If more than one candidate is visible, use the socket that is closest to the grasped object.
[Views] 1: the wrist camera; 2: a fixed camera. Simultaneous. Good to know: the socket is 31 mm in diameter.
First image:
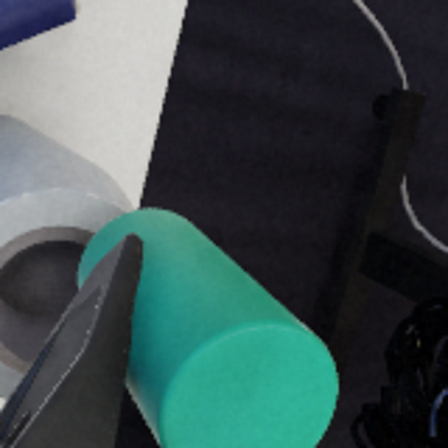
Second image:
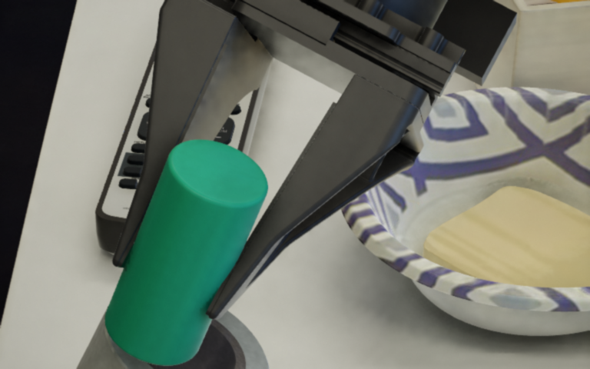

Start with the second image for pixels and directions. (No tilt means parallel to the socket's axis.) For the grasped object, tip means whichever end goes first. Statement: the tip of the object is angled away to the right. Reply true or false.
true
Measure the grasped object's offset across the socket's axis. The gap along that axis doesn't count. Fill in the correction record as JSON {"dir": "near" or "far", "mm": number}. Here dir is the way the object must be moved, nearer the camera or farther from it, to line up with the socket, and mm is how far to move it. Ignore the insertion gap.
{"dir": "far", "mm": 17.2}
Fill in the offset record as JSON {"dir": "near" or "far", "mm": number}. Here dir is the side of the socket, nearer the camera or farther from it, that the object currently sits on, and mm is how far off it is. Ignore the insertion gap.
{"dir": "near", "mm": 17.2}
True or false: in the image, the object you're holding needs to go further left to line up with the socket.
False
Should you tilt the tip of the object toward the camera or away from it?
toward
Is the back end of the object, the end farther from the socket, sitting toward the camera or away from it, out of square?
Toward the camera
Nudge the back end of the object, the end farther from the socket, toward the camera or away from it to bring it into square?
Away from it
